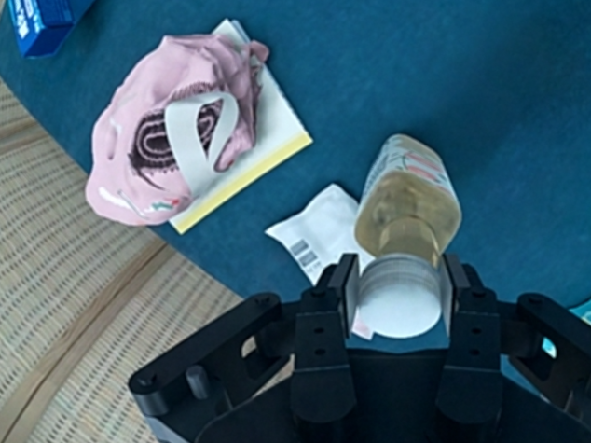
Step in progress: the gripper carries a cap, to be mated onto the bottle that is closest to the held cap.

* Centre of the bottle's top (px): (408, 261)
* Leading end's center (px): (399, 283)
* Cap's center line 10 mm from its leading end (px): (399, 299)
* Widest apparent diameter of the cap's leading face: 80 px
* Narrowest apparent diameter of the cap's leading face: 58 px
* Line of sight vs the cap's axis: 44.1°
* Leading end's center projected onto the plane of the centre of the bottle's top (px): (399, 262)
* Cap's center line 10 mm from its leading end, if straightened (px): (399, 296)
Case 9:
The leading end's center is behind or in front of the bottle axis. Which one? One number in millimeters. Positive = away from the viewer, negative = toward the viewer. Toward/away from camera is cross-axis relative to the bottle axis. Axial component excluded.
0.4
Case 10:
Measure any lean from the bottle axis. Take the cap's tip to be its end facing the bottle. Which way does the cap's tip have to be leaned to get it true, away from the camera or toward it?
Away
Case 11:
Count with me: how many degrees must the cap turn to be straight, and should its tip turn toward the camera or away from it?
9.6 degrees, away from the camera.
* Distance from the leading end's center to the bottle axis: 4.6 mm
